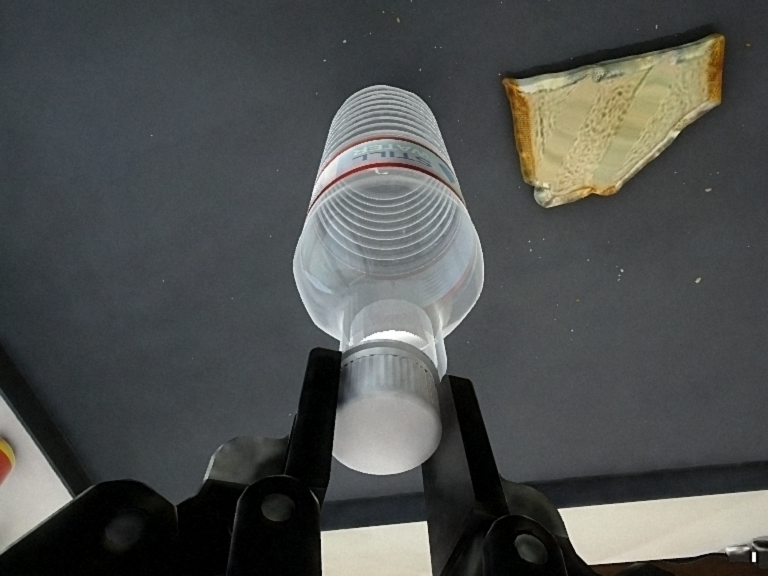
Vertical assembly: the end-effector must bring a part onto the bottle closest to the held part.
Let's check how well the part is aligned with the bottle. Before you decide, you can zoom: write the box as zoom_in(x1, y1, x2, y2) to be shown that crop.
zoom_in(270, 260, 490, 480)
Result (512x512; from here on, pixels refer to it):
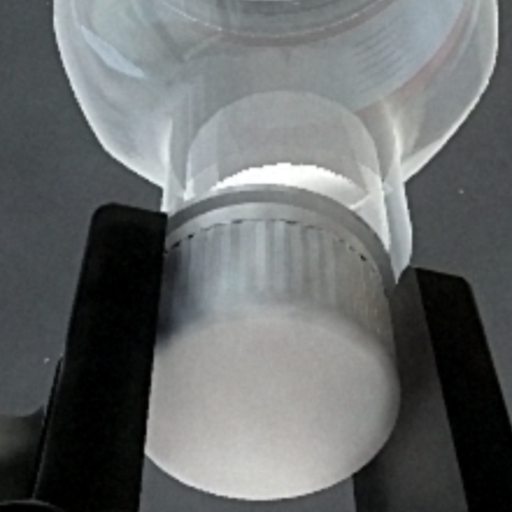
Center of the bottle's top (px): (285, 248)
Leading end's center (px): (260, 289)
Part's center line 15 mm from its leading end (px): (261, 399)
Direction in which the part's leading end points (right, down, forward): [-0.01, -0.51, 0.86]
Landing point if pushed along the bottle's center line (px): (260, 248)
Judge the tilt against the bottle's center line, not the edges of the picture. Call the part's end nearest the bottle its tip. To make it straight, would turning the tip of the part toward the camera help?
Yes
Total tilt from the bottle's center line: 2 deg
